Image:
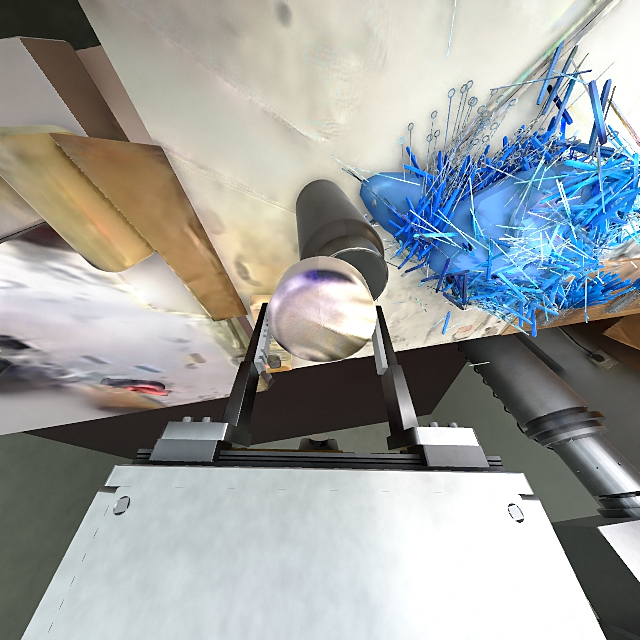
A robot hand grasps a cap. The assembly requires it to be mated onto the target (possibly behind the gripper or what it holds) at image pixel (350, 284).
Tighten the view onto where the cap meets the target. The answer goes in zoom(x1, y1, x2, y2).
zoom(200, 160, 440, 400)
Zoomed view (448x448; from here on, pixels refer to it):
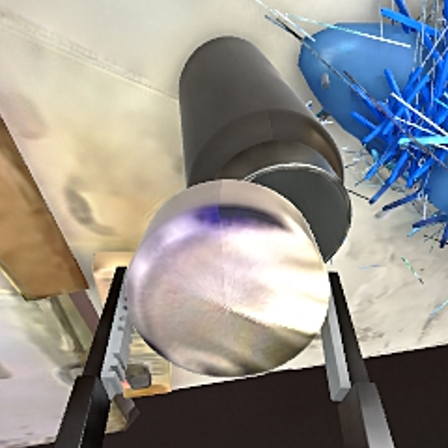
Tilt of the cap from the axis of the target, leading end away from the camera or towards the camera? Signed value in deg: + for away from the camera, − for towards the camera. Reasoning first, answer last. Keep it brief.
Leading end at [228, 267]
20 mm back along its center line: [226, 296]
If it were straight, that would be at [234, 303]
The difference has a component of 8.3 px towards the camera
At about 2.04 px/mm, that's 8.3 / 2.04 = 4.1 mm
Its back end leans asin(4.1 / 20) = 12° that way, so its leading end points away from the camera
Answer: 12
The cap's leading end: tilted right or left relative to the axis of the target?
right
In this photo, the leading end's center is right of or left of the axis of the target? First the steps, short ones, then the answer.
Leading end at [228, 267], target at [281, 232]
Gap along the axis ≈ 13.1 mm
Pushed straight on, it lands at [224, 247]
Its miss has a component of 58.6 px left
Scale that way ≈ 2.44 px/mm
Offset = 58.6 / 2.44 = 24.0 mm
Answer: left
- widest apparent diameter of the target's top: 150 px
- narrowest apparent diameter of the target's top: 117 px
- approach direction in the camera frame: [-0.11, -0.69, 0.71]
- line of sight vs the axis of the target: 37°
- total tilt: 13°
